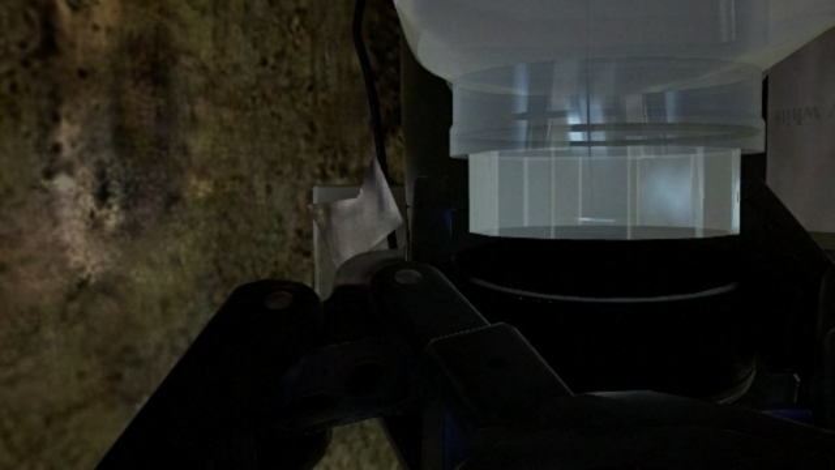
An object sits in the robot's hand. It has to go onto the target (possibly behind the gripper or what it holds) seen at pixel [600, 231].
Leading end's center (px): (597, 261)
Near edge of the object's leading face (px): (597, 302)
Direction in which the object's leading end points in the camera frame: [-0.02, -0.98, -0.19]
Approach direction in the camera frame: [-0.01, -1.00, -0.06]
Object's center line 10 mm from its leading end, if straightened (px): (597, 315)
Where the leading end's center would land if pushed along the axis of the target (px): (598, 232)
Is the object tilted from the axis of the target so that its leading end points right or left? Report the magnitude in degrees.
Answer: 1° right
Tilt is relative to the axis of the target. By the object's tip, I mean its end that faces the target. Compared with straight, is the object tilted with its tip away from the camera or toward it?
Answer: It's tilted with its tip toward the camera.
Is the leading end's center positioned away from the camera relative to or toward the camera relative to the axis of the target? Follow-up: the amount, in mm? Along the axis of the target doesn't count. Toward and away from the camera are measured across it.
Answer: Hard to tell from this view: somewhere between 7.0 mm toward and 12.0 mm away. A closer look or another angle would help.
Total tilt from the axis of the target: 8°
